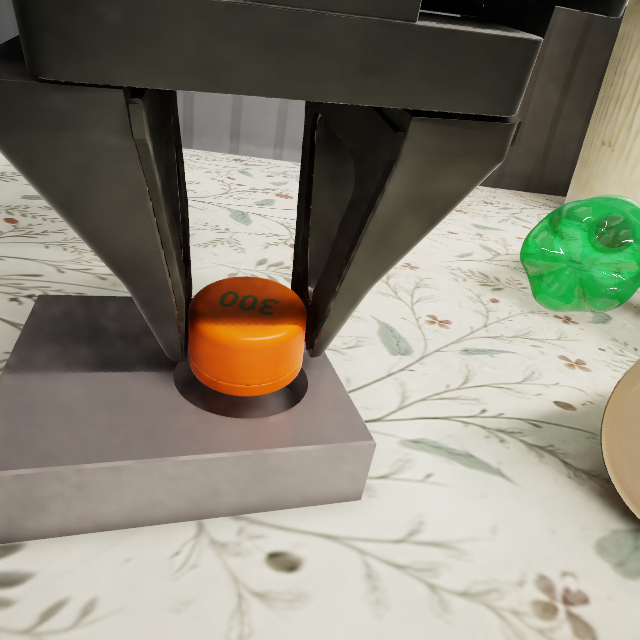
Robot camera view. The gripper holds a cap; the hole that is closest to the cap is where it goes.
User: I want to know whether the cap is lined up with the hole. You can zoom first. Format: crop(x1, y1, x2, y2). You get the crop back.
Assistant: crop(100, 200, 370, 470)
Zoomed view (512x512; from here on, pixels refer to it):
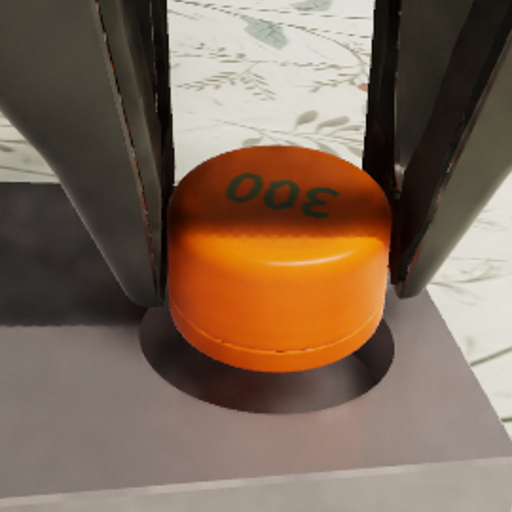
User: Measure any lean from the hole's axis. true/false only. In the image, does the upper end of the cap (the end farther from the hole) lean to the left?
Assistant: true
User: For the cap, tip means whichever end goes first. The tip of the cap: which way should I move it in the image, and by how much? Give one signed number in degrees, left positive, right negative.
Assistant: 3°
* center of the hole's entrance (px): (270, 333)
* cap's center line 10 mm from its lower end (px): (280, 242)
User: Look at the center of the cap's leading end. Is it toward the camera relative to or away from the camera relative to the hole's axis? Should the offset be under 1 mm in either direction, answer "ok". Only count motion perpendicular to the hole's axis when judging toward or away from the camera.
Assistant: away
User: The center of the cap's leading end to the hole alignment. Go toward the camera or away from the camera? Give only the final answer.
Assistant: toward
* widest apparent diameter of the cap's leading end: 214 px
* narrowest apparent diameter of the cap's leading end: 139 px
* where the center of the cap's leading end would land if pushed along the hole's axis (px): (275, 326)
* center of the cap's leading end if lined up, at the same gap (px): (273, 304)
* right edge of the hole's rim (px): (394, 344)
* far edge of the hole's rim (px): (277, 270)
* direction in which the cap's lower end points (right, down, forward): [-0.12, 0.80, 0.59]
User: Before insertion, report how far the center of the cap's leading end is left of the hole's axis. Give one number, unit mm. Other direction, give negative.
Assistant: -0.6
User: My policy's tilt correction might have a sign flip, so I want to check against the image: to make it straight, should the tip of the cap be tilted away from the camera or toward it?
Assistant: The tip should be tilted toward the camera.
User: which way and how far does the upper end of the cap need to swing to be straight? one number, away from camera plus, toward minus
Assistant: +9°
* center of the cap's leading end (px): (278, 297)
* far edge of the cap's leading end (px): (284, 234)
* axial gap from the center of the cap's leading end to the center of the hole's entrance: 5.0 mm
